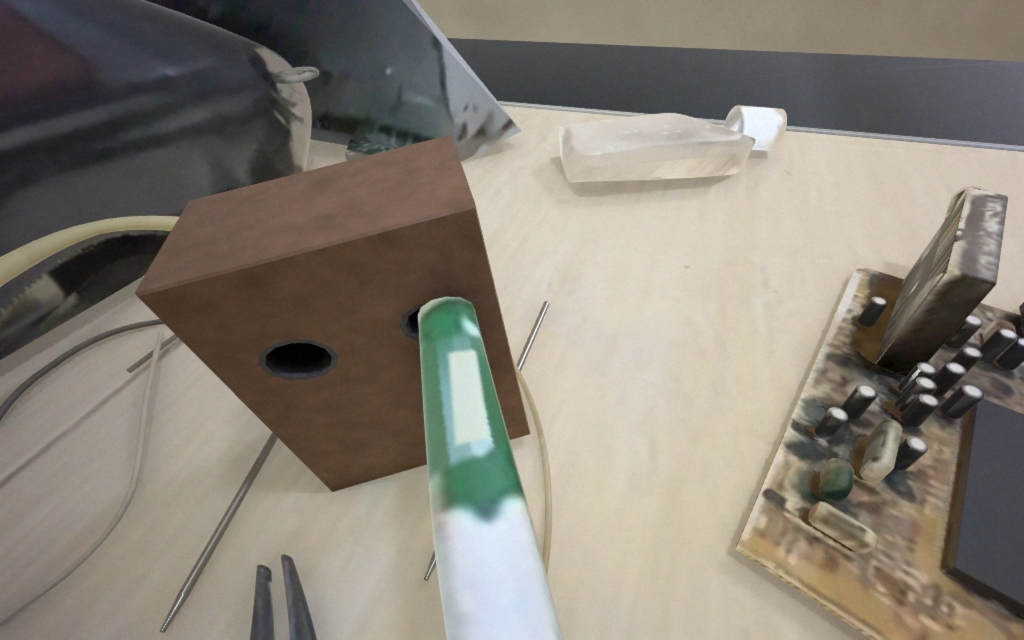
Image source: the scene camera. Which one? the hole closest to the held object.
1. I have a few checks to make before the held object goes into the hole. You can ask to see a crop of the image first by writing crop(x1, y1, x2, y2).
crop(280, 150, 610, 480)
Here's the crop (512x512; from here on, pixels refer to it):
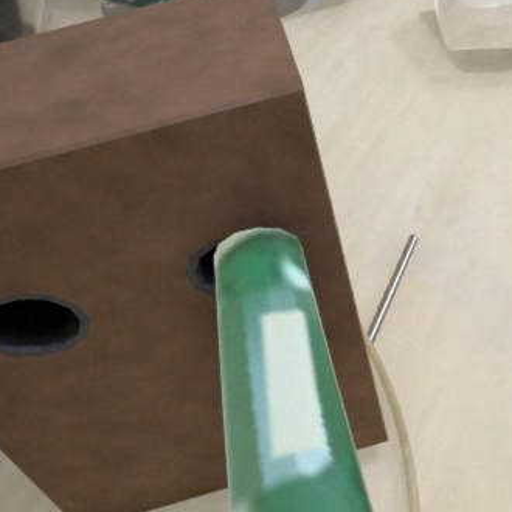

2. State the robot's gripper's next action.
Swing the held object's tail end 7° toward the viewer, pivoting on its leading end. Move the held object 2.3 mm to the left and 8.5 mm away from the viewer. Then guide it straight in.

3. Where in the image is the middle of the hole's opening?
[243, 267]

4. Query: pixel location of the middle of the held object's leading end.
[258, 251]

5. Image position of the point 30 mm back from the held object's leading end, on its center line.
[298, 474]

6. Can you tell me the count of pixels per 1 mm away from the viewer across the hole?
5.2

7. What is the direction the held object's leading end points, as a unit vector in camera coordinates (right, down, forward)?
[-0.22, -0.75, 0.62]

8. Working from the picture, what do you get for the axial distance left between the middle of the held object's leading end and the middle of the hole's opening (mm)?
6.7 mm

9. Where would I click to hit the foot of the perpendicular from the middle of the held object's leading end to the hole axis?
[249, 301]

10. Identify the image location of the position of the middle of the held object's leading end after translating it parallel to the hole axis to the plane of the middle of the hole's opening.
[252, 218]

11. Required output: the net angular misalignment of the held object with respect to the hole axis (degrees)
7°
